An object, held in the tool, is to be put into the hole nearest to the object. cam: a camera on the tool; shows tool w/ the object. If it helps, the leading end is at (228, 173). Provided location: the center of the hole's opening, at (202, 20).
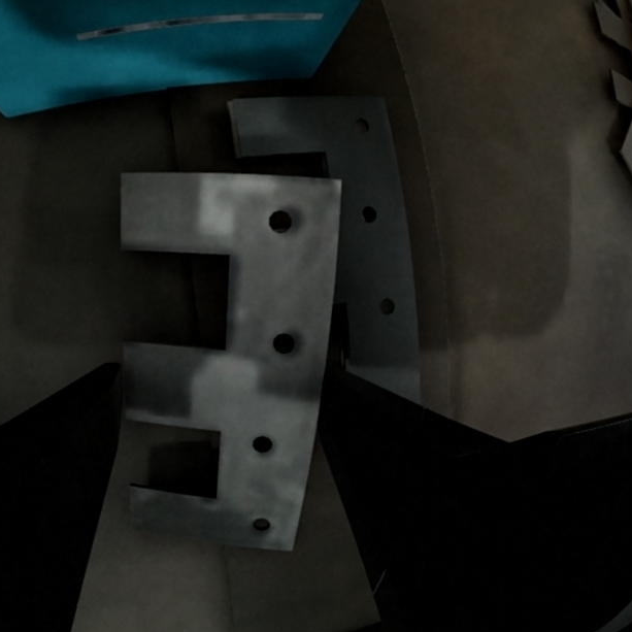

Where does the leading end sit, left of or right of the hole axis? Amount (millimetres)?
Right, 0.1 mm
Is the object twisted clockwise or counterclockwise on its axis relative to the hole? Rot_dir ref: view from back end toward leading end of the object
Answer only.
Counterclockwise
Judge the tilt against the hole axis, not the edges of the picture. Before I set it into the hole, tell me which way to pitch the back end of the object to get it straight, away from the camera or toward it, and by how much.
Toward the camera by 12°
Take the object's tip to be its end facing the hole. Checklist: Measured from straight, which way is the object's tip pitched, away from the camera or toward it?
The tip is pitched 12° toward the camera.
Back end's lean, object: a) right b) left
b
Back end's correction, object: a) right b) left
a
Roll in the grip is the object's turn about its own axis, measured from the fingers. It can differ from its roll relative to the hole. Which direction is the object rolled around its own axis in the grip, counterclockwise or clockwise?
Counterclockwise
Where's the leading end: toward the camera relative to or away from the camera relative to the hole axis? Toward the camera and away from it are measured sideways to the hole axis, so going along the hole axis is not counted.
Away
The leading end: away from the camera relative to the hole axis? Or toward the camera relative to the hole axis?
Away
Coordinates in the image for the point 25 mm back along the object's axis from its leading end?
(225, 286)
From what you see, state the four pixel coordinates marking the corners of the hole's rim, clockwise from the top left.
(95, 31), (306, 13), (303, 18), (96, 36)
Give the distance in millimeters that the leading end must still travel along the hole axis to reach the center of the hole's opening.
37.8 mm
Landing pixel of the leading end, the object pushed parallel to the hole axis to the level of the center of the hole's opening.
(204, 26)
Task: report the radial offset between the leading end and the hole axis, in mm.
3.1 mm
